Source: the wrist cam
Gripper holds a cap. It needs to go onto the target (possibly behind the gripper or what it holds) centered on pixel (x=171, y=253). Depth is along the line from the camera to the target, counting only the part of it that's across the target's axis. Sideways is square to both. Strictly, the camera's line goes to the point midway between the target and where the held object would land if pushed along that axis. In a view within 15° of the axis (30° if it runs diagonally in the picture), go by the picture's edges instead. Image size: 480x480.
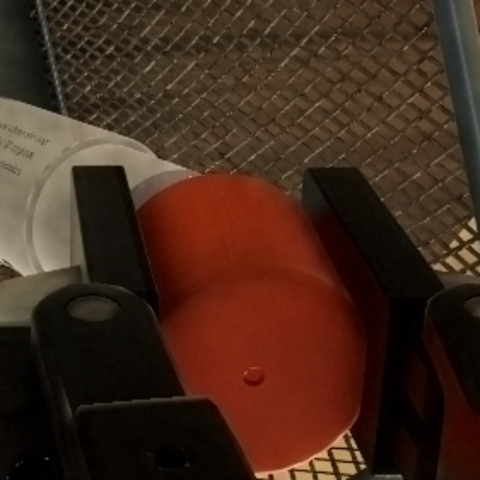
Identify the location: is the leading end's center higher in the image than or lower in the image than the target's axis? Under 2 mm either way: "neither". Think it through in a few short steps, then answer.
Leading end at (216, 268), target at (171, 253)
Gap along the axis ≈ 10.6 mm
Pushed straight on, it lands at (171, 248)
Its miss has a component of 3.9 px up in the image
Scale that way ≈ 7.4 px/mm
Offset = 3.9 / 7.4 = 0.5 mm
So: neither
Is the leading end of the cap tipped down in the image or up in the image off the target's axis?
Up
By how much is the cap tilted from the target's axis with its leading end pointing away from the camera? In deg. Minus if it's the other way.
18
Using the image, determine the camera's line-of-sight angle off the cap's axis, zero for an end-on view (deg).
28
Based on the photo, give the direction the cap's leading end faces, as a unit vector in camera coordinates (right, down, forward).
[0.00, -0.32, 0.95]
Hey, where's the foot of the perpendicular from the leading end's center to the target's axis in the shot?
(216, 273)
